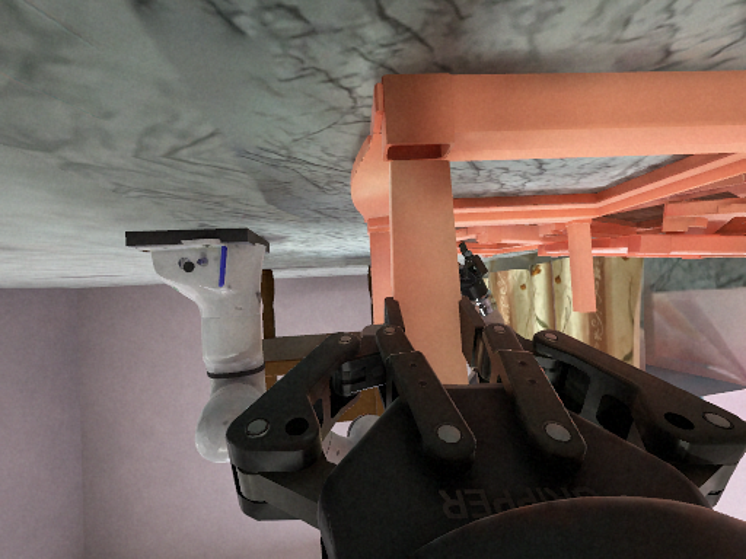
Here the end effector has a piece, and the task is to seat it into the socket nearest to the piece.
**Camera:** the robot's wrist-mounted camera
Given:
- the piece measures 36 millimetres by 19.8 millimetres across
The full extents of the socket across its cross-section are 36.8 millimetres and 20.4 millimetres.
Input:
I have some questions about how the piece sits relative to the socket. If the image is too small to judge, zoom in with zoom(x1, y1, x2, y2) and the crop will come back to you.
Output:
zoom(260, 20, 560, 320)
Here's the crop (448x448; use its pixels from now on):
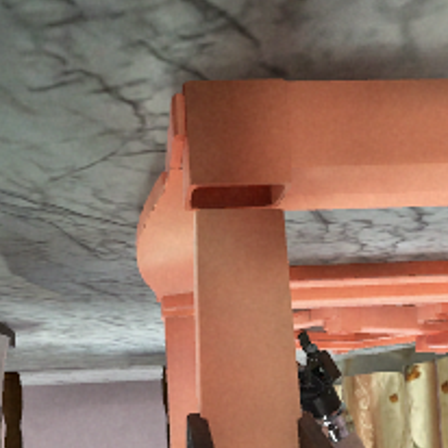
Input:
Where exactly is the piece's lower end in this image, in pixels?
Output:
[236, 224]
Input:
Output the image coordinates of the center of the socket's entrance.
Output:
[235, 196]
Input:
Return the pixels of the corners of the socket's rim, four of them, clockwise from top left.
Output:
[192, 186], [288, 183], [273, 206], [187, 208]
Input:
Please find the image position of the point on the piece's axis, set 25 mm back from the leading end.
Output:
[239, 278]
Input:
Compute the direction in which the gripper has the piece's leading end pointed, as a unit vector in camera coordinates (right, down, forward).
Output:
[-0.01, -0.97, 0.26]
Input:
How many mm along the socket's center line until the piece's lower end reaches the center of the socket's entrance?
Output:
7.9 mm
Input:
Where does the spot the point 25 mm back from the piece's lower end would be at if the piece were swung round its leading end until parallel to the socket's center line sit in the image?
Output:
[239, 283]
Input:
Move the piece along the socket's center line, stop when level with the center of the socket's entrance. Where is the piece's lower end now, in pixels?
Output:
[235, 205]
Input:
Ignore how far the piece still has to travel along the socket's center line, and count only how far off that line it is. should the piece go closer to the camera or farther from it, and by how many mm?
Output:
closer to the camera, 8.4 mm
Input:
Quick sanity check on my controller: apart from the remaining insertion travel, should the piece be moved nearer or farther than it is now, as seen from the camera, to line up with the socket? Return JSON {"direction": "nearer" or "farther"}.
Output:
{"direction": "nearer"}
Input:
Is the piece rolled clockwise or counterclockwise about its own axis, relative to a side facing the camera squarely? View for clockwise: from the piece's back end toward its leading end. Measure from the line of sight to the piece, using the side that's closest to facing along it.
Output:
clockwise
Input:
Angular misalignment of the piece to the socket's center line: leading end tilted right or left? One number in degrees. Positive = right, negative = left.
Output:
0
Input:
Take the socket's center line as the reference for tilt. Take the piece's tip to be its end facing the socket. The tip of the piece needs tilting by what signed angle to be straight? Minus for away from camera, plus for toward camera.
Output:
+14°
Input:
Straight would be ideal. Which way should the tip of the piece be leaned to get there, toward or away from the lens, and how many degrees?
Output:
Toward the lens, 14°
